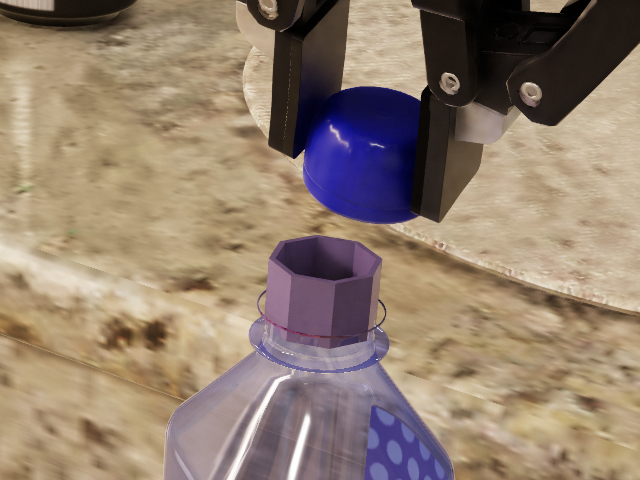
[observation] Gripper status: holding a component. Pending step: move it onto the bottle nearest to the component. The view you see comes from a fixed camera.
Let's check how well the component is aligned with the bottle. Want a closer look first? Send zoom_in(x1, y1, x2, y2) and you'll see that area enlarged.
zoom_in(150, 10, 510, 370)
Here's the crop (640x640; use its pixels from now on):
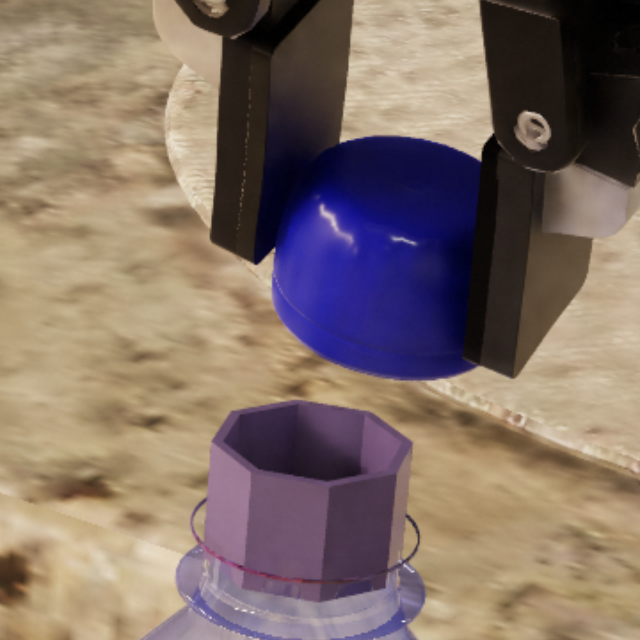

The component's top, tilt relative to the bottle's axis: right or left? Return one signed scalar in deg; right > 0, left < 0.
5.8

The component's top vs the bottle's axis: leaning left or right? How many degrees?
5.8° right

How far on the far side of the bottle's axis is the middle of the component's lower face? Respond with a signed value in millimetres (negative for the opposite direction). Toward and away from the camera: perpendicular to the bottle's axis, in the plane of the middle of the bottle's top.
5.8

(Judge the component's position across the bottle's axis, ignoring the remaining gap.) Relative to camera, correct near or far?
Near

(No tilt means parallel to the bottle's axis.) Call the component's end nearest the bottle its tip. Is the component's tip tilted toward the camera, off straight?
No.

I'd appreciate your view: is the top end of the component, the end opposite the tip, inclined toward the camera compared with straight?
Yes
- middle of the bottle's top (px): (313, 441)
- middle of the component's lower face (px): (387, 318)
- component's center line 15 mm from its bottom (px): (408, 220)
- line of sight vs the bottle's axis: 65.2°
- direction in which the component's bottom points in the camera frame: [-0.17, 0.82, 0.54]

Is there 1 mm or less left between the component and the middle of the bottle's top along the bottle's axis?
no
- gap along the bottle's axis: 15.9 mm
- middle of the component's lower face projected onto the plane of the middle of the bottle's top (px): (376, 429)
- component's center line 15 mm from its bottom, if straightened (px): (397, 211)
